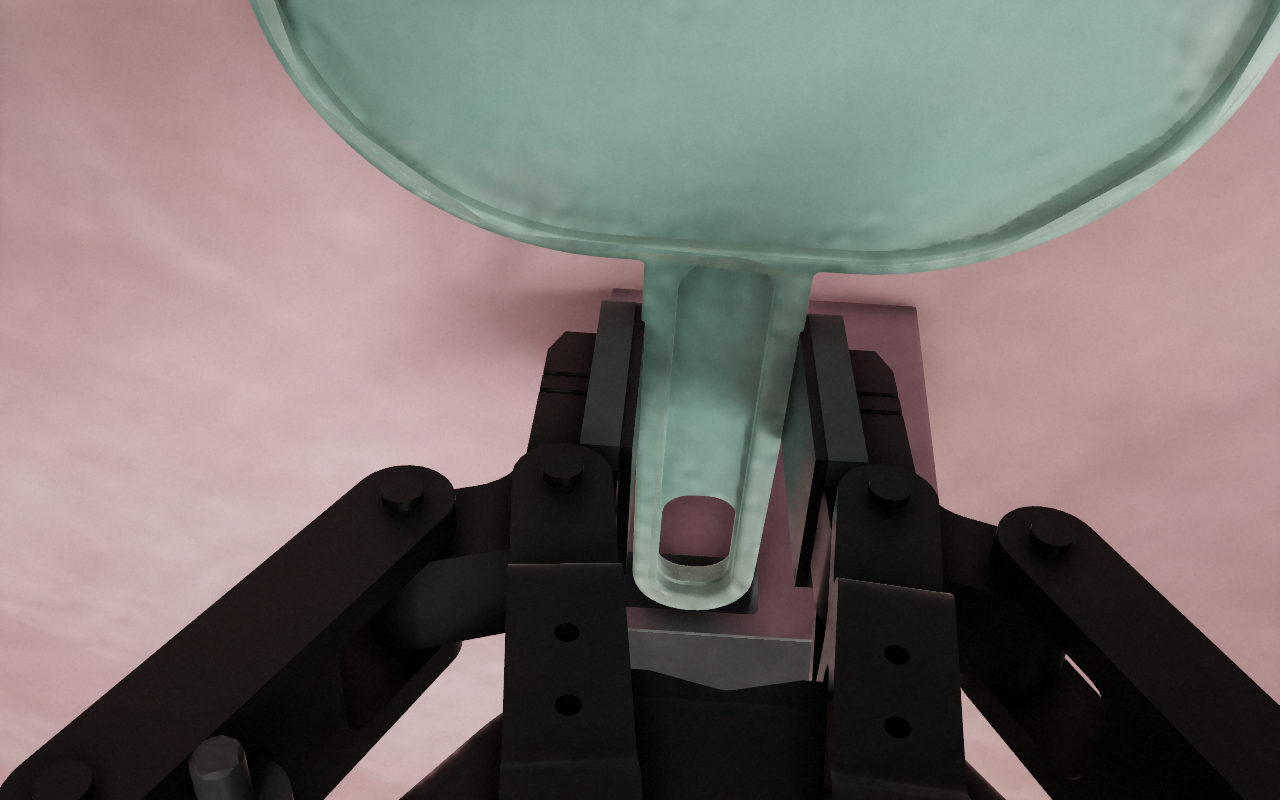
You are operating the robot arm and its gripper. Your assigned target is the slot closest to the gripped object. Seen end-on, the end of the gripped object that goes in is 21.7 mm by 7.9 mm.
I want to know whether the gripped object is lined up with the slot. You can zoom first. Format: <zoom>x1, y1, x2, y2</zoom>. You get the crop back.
<zoom>440, 310, 930, 800</zoom>
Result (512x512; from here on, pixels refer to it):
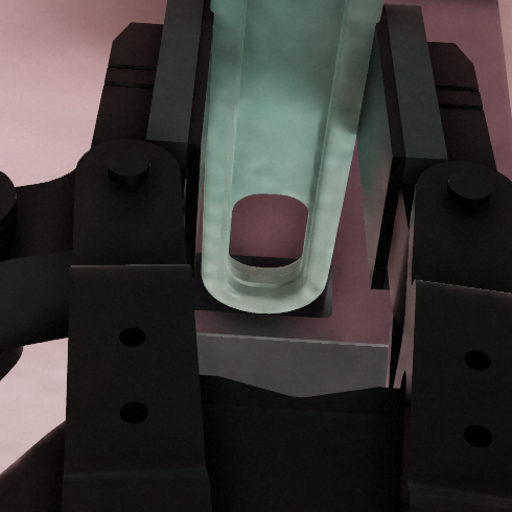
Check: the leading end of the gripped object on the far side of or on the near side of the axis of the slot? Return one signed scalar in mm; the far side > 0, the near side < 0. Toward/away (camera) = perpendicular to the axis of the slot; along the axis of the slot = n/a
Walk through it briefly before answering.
Leading end at [260, 298], slot at [260, 284]
Gap along the axis ≈ 3.4 mm
Pushed straight in, it lands at [259, 307]
Its miss has a component of 23.1 px to the near side
Scale that way ≈ 4.89 px/mm
Offset = 23.1 / 4.89 = 4.7 mm
Answer: -4.7
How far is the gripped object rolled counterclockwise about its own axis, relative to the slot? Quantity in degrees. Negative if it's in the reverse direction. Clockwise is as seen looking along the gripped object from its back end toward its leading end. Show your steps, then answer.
Across its leading end, its midline runs from [228, 295] to [292, 300]
Matched to the slot, that would run from [228, 296] to [292, 300]
So it's rolled about 0°
Answer: 0
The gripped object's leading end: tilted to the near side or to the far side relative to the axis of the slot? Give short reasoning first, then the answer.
If it were straight, the gripped object would be seen about 31° from end-on
It's seen about 37° from end-on
Its back end leans 37 - 31 = 6° to the far side, so its leading end points to the near side
Answer: Near side
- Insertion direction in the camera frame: [-0.03, 0.63, 0.78]
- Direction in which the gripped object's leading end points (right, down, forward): [-0.04, 0.72, 0.70]
